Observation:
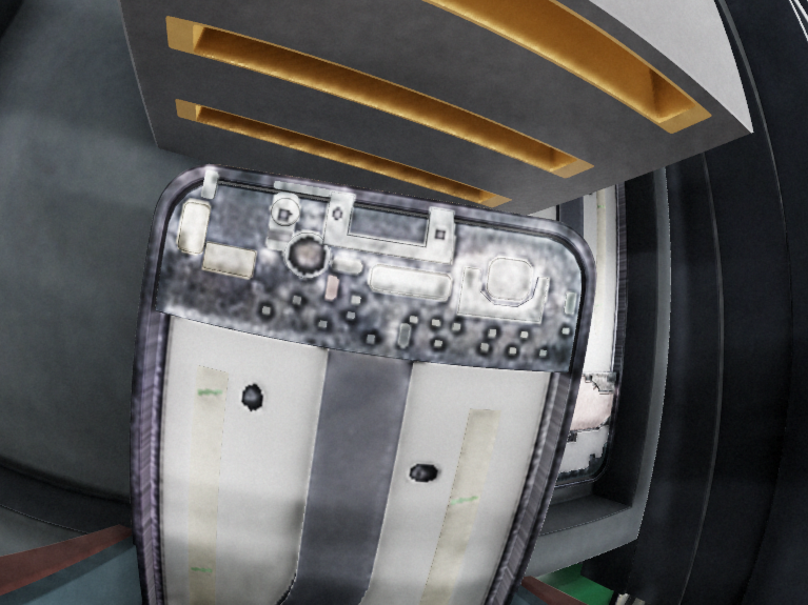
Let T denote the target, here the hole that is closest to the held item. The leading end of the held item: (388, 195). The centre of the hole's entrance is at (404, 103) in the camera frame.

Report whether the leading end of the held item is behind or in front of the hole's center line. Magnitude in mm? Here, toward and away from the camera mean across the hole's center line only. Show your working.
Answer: Leading end at (388, 195), hole at (404, 103)
Gap along the axis ≈ 17.2 mm
Pushed straight in, it lands at (402, 104)
Its miss has a component of 1.6 px away from the viewer
Scale that way ≈ 2.89 px/mm
Offset = 1.6 / 2.89 = 0.6 mm
So: 0.6 mm behind
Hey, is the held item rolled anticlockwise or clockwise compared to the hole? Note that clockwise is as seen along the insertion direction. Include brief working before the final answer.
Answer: Across its leading end, its midline runs from (197, 164) to (571, 225)
Matched to the hole, that would run from (184, 151) to (542, 228)
So it's rolled about 16° anticlockwise
So: anticlockwise
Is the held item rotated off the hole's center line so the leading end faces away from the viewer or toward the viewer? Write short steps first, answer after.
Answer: Leading end at (388, 195)
50 mm back along its center line: (341, 481)
If it were straight, that would be at (336, 501)
The difference has a component of 16.7 px away from the viewer
At about 2.03 px/mm, that's 16.7 / 2.03 = 8.2 mm
Its back end leans asin(8.2 / 50) = 9° that way, so its leading end points toward the viewer
So: toward
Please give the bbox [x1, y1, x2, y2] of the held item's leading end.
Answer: [189, 159, 581, 227]
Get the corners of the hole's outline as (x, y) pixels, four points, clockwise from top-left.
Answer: (193, 22), (579, 159), (551, 171), (193, 52)
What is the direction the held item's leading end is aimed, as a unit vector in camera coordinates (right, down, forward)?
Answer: [0.16, -0.98, 0.15]
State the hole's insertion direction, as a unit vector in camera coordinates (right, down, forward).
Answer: [0.16, -0.94, 0.31]
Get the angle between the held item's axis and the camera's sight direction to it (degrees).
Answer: 80
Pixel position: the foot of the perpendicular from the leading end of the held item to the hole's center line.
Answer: (390, 194)
